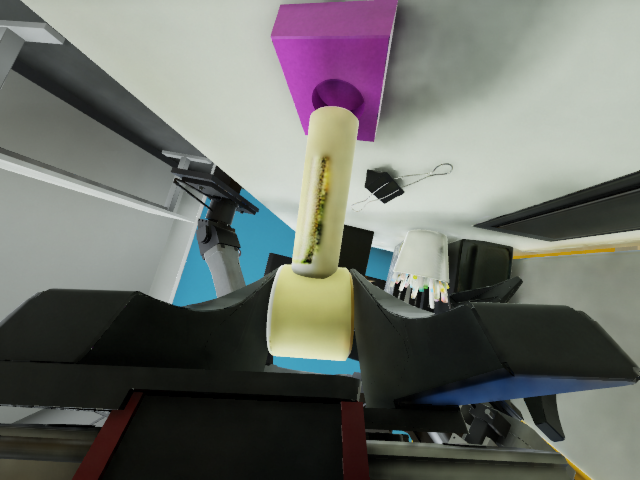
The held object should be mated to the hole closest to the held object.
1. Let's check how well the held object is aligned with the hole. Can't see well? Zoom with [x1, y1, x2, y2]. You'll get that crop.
[170, 0, 490, 320]
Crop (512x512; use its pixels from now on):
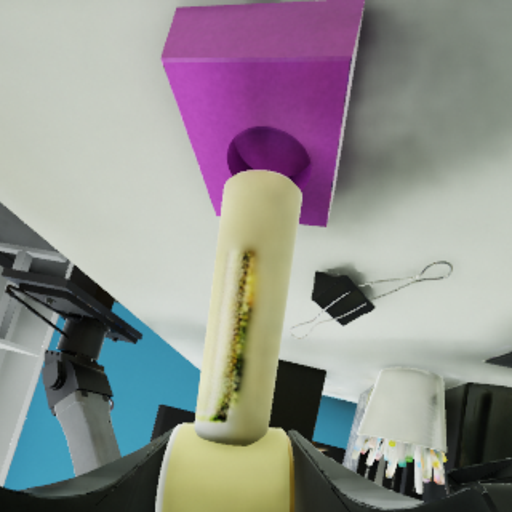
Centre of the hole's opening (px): (268, 167)
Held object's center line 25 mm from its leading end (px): (255, 253)
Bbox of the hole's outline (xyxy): [227, 126, 311, 199]
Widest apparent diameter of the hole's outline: 87 px
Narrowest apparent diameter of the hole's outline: 70 px
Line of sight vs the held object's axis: 64 degrees
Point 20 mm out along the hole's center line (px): (257, 211)
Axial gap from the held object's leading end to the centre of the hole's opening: 12 mm
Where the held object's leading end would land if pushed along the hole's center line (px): (268, 162)
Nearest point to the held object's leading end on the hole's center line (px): (261, 193)
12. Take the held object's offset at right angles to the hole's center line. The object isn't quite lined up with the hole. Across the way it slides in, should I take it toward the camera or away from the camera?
away
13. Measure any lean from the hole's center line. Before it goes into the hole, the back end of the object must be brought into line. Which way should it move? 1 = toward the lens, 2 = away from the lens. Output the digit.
1
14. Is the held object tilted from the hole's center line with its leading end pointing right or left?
Left
